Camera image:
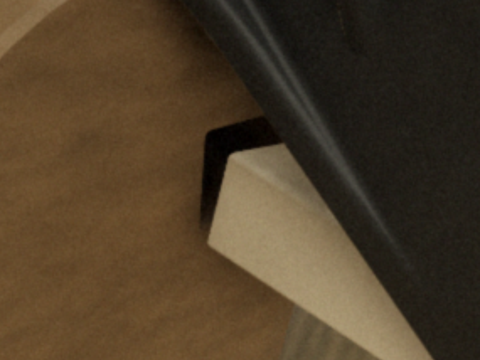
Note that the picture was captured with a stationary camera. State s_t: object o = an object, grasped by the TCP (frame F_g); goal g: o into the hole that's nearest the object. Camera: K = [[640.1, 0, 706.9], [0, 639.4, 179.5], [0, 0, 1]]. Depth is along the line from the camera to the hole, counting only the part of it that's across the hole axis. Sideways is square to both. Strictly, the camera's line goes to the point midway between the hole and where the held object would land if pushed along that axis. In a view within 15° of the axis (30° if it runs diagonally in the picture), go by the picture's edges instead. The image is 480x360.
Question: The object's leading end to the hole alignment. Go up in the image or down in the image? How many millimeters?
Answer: 1.6 mm up
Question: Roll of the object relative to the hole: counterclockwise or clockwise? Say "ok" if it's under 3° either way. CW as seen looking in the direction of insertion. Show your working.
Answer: Across its leading end, its midline runs from [253, 230] to [277, 142]
Matched to the hole, that would run from [260, 228] to [270, 144]
So it's rolled about 8° clockwise
Final answer: clockwise
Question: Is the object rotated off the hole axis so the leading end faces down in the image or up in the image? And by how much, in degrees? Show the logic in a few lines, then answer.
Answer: Leading end at [265, 187]
10 mm back along its center line: [344, 238]
If it were straight, that would be at [345, 237]
The difference has a component of 1.2 px down in the image
At about 10.94 px/mm, that's 1.2 / 10.94 = 0.1 mm
Its tail end leans asin(0.1 / 10) = 1° that way, so its leading end points up in the image
Final answer: 1° up
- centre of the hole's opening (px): [259, 164]
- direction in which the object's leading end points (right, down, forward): [-0.86, -0.50, 0.12]
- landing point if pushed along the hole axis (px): [247, 176]
